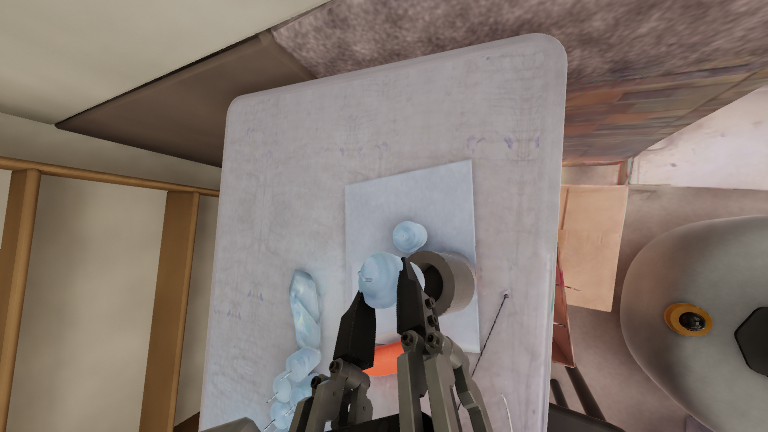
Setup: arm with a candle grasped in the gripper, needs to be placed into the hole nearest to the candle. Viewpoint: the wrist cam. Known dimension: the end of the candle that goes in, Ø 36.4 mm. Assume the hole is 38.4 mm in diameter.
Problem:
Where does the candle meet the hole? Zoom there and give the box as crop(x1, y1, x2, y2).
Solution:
crop(330, 230, 490, 390)
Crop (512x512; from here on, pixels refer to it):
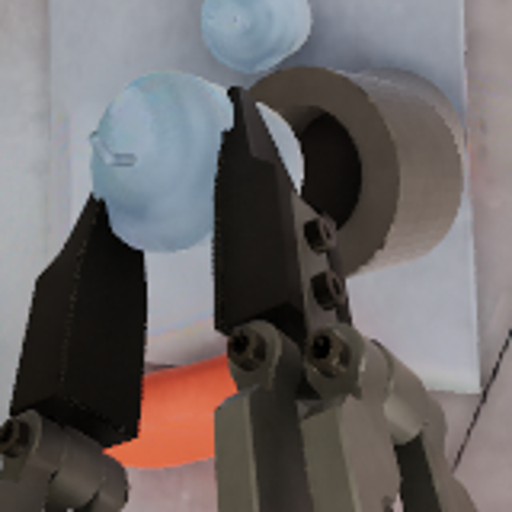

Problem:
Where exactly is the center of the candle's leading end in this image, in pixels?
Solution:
(245, 167)

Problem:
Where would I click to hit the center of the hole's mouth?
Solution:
(300, 170)

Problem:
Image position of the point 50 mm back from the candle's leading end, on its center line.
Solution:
(131, 155)

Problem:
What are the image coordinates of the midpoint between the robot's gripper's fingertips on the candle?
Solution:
(181, 125)

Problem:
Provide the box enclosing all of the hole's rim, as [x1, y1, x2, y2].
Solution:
[246, 103, 362, 241]

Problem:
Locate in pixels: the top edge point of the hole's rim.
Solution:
(296, 103)

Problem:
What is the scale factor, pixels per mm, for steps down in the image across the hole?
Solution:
3.6

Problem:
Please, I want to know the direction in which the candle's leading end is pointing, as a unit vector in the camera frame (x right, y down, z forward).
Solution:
[0.54, 0.29, 0.79]

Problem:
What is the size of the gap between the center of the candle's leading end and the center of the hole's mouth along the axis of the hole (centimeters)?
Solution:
3.26 cm

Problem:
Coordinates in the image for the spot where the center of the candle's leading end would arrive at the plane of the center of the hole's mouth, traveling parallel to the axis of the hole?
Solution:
(308, 166)

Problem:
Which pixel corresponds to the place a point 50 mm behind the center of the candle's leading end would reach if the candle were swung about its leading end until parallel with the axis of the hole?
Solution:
(108, 169)

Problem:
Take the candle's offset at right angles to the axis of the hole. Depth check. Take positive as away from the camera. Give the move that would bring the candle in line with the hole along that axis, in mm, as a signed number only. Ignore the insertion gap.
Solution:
+2.7

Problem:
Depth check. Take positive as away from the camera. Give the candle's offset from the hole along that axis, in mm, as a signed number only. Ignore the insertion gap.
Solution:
-2.7

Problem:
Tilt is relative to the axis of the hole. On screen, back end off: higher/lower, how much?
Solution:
Higher, 3°

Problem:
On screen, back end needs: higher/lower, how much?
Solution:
Lower, 3°

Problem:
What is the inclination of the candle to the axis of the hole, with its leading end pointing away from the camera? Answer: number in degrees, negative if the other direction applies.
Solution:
7

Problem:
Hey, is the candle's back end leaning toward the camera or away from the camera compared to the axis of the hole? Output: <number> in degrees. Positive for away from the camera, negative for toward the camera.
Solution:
-7
